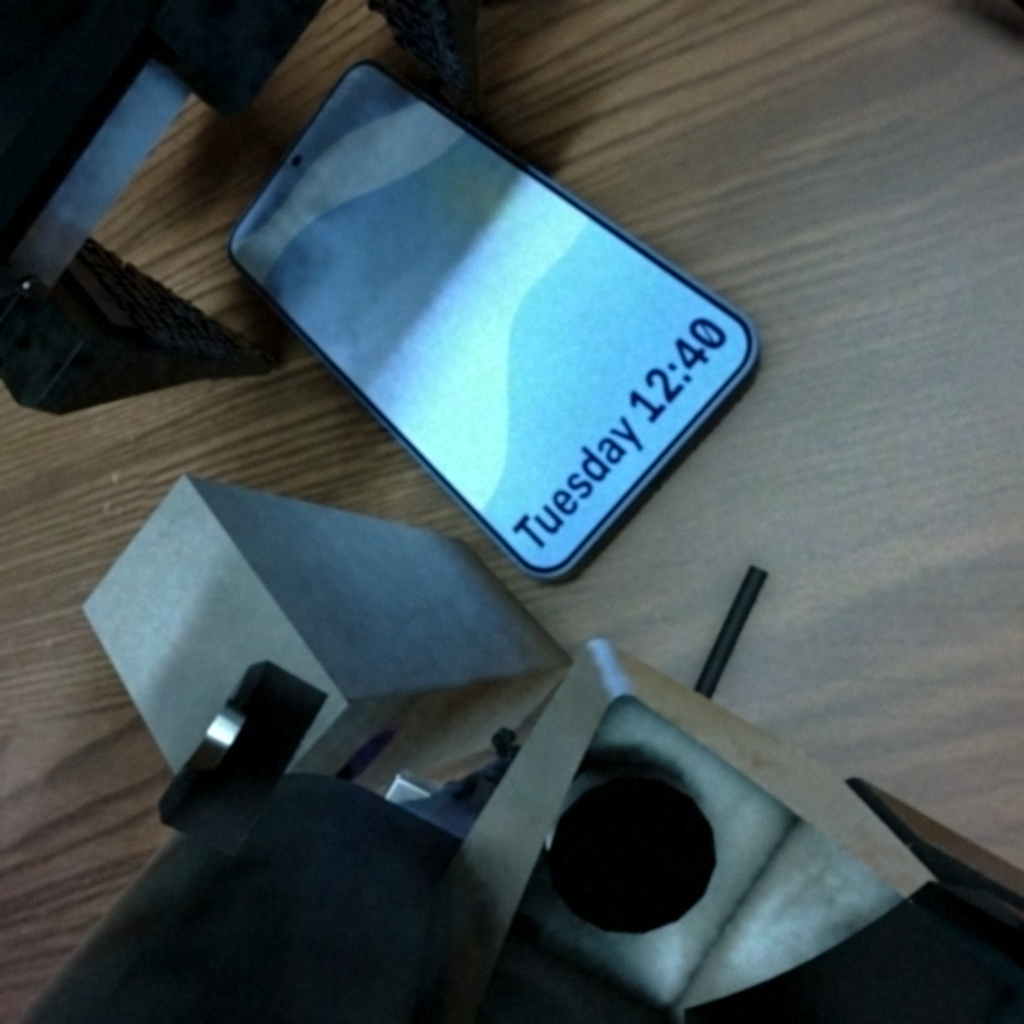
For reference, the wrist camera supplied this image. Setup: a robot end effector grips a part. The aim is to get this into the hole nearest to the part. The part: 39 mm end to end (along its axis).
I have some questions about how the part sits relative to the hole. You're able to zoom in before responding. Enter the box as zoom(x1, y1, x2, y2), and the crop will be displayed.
zoom(320, 700, 450, 830)
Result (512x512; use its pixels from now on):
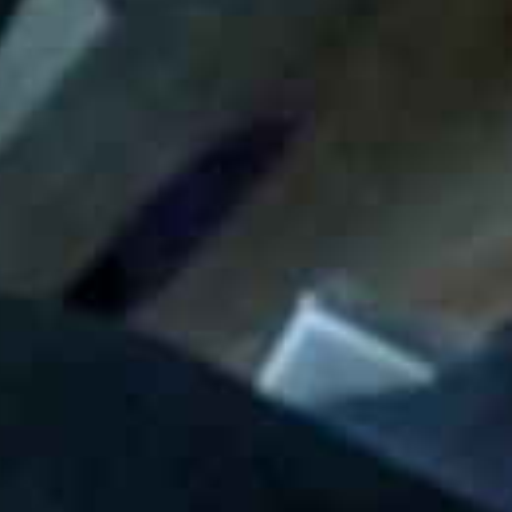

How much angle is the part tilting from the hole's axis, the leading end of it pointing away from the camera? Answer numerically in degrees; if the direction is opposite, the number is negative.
-23

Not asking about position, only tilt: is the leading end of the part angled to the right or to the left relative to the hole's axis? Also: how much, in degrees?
26 degrees left

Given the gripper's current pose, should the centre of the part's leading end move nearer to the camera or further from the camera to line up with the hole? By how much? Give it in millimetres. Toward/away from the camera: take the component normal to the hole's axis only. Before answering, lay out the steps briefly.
Leading end at (263, 359), hole at (164, 235)
Gap along the axis ≈ 6.0 mm
Pushed straight in, it lands at (173, 231)
Its miss has a component of 2.5 px further from the camera
Scale that way ≈ 7.25 px/mm
Offset = 2.5 / 7.25 = 0.3 mm
Final answer: 0.3 mm nearer
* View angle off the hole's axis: 74 degrees
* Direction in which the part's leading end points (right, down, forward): [-0.86, -0.49, -0.13]
